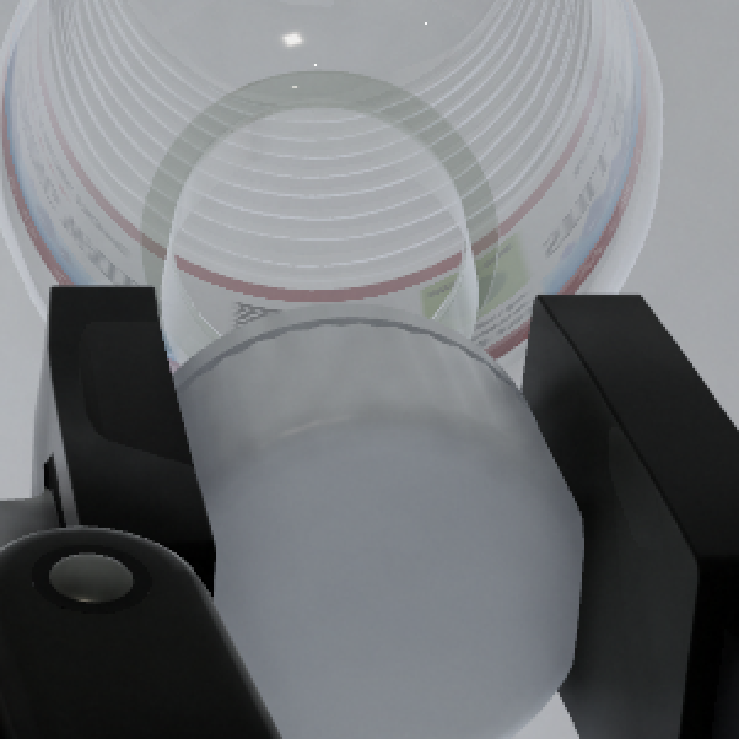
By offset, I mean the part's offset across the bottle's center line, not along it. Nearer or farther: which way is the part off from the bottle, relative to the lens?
Farther
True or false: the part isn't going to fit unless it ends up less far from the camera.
True
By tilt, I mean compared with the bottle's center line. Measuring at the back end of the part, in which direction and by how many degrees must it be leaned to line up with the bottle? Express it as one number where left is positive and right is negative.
+8.6°
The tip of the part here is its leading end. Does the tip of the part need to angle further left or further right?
Further right
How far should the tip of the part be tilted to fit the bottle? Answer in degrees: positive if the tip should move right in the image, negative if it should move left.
+8.6°
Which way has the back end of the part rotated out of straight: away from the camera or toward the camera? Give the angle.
Away from the camera, 5.3°
